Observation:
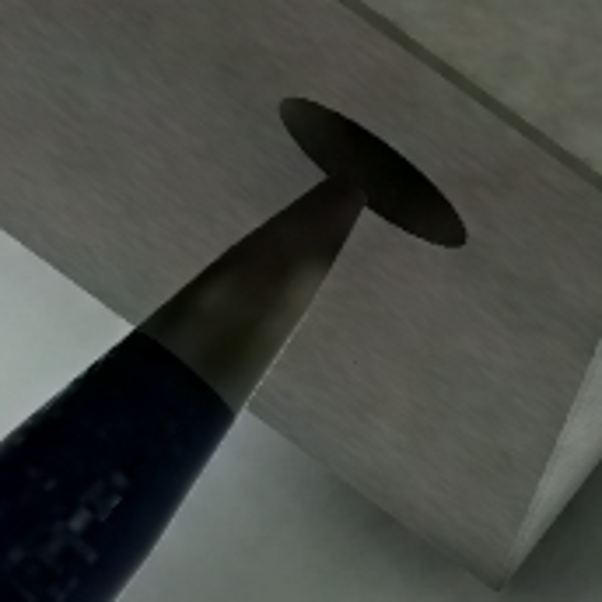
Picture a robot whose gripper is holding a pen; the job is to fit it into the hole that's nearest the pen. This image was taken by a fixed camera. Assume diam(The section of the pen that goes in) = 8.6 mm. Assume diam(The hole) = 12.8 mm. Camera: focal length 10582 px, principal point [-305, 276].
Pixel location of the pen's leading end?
[351, 185]

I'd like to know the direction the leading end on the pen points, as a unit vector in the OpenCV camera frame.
[0.66, -0.74, 0.12]

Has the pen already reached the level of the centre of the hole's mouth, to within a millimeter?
Yes

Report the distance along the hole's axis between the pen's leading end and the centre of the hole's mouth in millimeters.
0.2 mm

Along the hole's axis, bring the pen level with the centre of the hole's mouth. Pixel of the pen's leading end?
[353, 183]

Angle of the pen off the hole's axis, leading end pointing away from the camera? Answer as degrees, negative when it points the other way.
-6

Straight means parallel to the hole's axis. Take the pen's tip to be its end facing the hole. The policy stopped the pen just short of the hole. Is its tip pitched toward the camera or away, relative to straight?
Its tip is pitched toward the camera.

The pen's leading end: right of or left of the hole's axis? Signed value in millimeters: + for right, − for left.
-0.5

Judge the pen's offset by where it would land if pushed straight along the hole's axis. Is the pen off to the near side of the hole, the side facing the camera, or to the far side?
far

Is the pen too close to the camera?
No.
